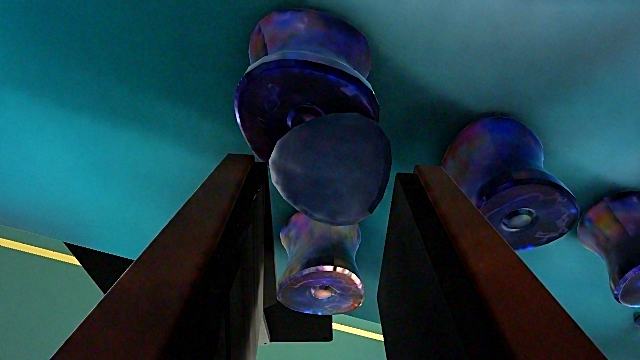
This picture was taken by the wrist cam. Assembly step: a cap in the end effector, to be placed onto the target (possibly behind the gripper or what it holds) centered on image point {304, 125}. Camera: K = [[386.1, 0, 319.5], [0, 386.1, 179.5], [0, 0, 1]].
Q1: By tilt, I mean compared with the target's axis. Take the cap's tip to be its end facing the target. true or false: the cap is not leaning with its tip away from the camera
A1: false
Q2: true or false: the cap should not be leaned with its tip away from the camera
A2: true
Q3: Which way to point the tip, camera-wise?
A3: Toward the camera.
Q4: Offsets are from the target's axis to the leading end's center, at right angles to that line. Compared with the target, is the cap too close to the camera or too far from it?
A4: Too far
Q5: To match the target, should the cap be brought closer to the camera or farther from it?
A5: Closer
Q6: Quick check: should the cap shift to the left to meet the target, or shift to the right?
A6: It should shift to the left.
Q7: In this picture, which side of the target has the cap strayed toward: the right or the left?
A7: It has strayed toward the right.
